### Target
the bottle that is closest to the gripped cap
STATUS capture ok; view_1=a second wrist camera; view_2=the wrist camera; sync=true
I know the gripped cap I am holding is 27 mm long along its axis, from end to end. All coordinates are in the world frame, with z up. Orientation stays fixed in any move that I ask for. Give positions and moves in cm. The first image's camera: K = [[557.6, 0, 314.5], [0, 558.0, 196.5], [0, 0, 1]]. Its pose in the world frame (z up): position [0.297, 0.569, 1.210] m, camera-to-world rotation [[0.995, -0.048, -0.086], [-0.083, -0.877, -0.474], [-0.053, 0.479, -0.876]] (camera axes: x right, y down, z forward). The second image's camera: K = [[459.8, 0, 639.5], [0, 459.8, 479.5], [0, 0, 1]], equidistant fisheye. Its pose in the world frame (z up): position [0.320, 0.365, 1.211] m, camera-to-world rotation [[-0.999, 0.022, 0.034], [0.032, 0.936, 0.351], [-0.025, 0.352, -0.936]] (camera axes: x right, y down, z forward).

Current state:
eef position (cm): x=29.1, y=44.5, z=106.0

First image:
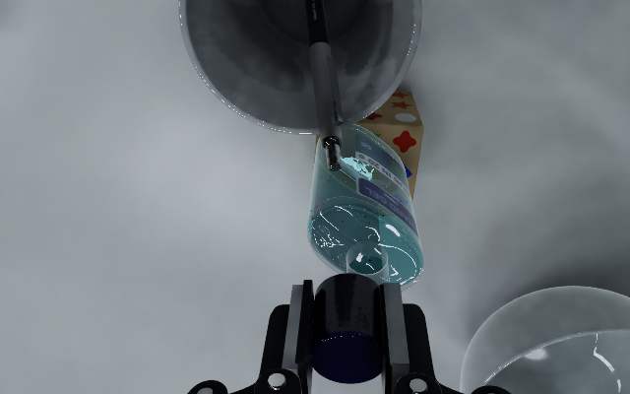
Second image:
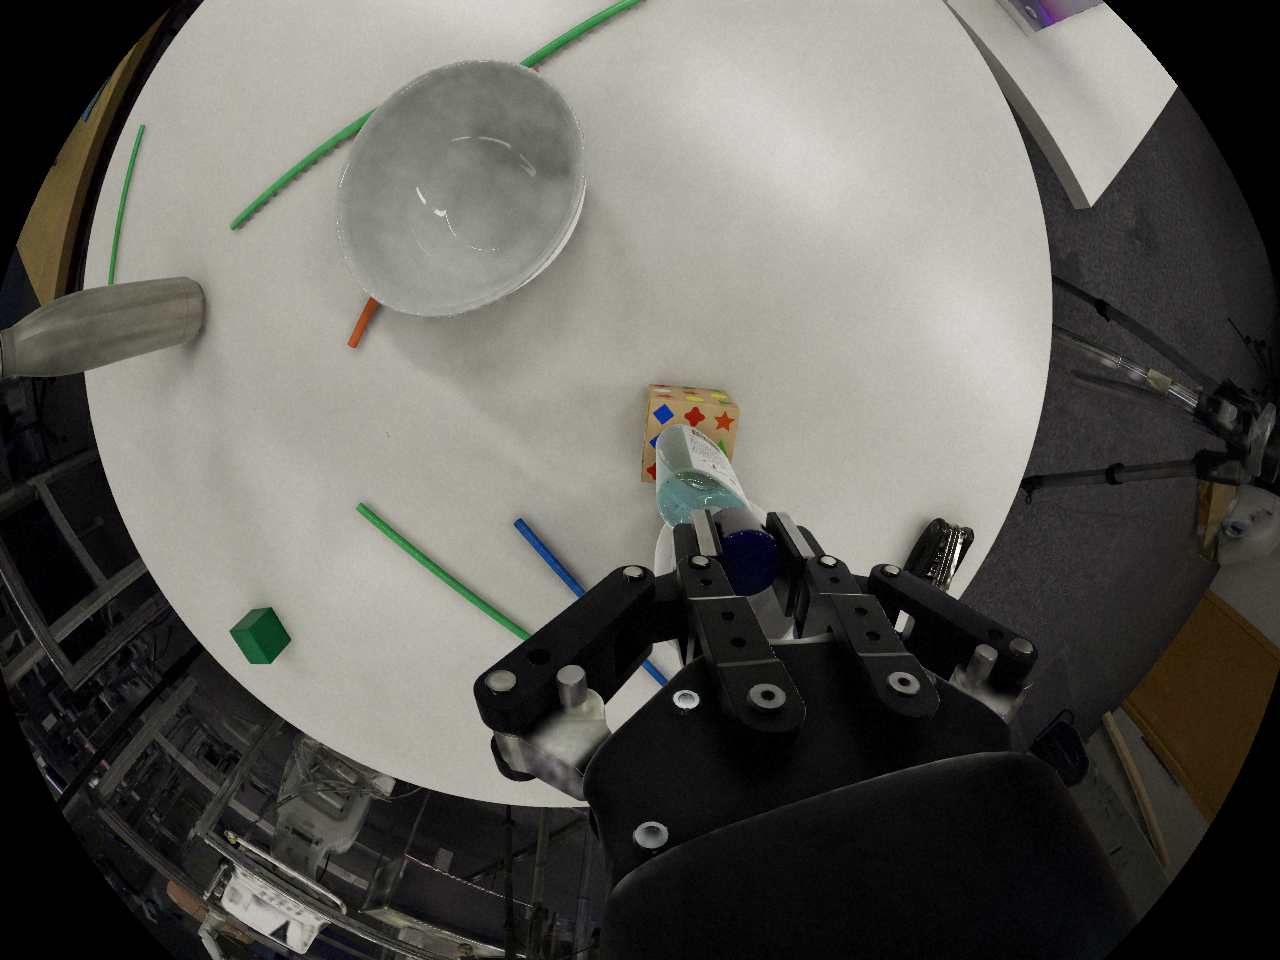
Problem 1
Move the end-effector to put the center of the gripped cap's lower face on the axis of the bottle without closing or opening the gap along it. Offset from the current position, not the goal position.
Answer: x=0.7, y=0.3, z=0.0
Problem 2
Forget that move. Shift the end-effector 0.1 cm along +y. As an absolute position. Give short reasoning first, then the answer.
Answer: Now at x=29.1, y=44.5, z=106.0
Move by x=0.0, y=0.1, z=0.0
x: 29.1 + 0.0 = 29.1
y: 44.5 + 0.1 = 44.6
z: 106.0 + 0.0 = 106.0
Answer: x=29.1, y=44.6, z=106.0
